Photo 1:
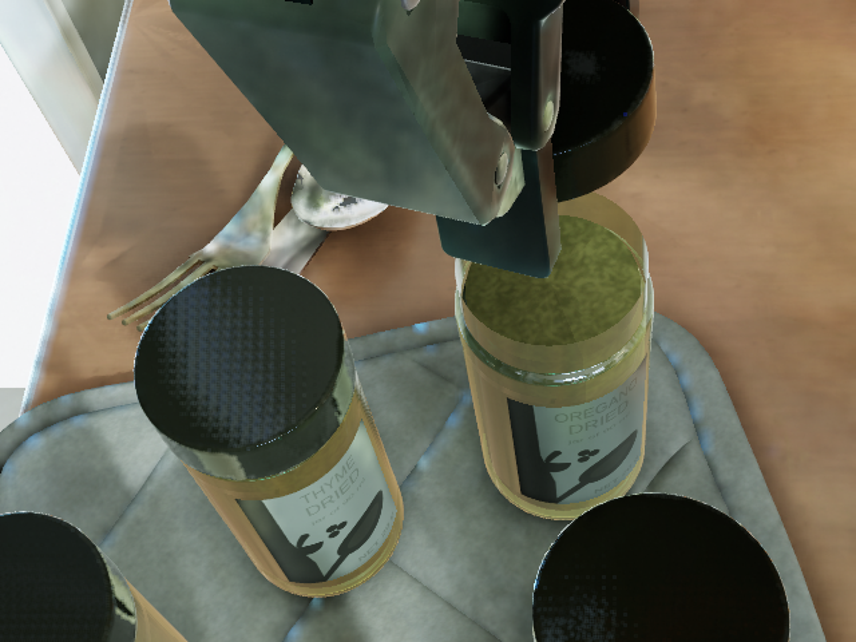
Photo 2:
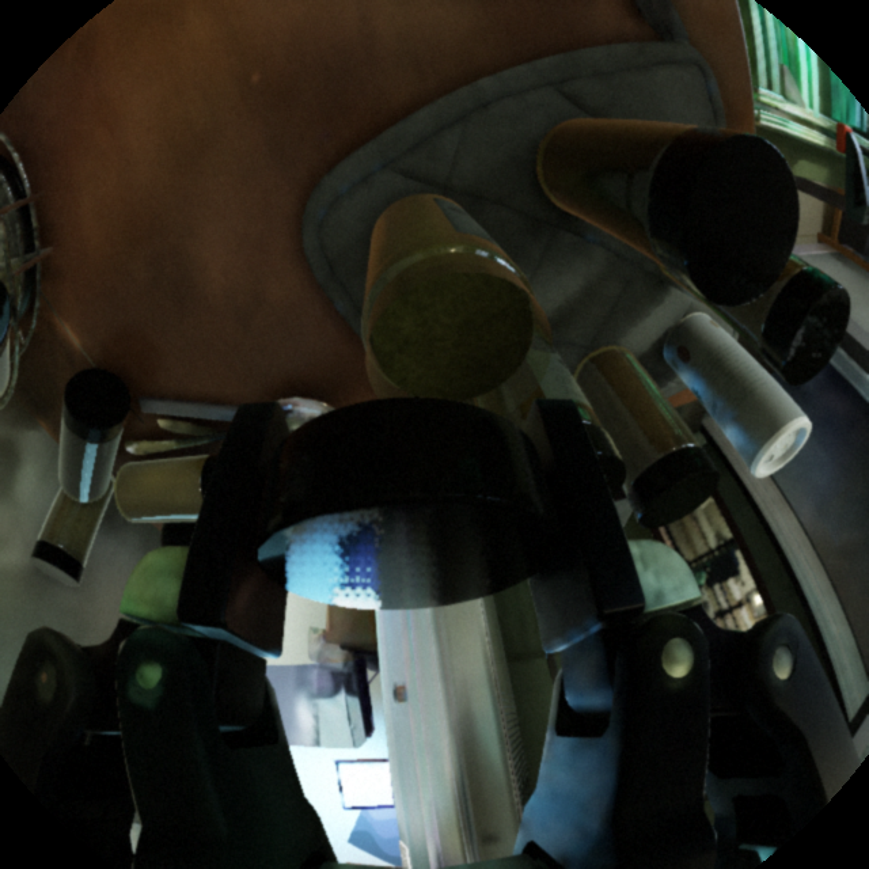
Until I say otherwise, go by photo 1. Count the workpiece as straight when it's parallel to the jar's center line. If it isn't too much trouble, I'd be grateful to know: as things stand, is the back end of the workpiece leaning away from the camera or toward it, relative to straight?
Away

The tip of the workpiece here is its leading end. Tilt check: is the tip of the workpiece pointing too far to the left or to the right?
right

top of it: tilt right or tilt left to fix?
right

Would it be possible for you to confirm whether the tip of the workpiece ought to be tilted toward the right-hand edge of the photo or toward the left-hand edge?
It ought to be tilted toward the left-hand edge.

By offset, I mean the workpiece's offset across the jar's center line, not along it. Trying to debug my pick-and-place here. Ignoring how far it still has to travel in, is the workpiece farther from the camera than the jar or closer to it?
Farther

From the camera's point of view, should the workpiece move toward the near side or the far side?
Toward the near side.

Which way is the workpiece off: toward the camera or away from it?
Away from the camera, 14.5 mm.
